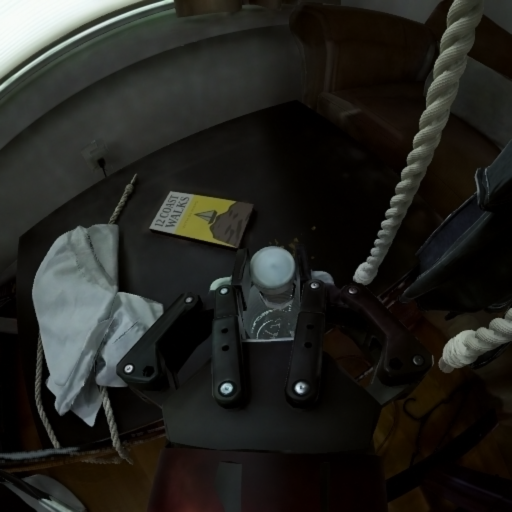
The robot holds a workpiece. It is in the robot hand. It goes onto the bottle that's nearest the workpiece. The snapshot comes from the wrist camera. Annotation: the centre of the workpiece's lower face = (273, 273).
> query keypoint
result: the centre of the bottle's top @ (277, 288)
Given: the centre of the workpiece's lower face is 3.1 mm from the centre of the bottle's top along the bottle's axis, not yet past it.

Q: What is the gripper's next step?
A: Swing the workpiece's top 4.9° right and 2.4° to the far side, pivoting on its leading end. Move the workpiece 2.8 mm right and 9.6 mm to the near side. Then slide it straight on.
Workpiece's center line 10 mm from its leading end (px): (271, 267)
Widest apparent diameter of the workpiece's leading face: 45 px
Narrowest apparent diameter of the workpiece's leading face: 41 px
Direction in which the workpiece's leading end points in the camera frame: [0.16, 0.44, 0.89]
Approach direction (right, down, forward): [0.07, 0.48, 0.88]
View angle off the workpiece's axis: 22.7°
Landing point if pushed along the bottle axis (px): (273, 275)
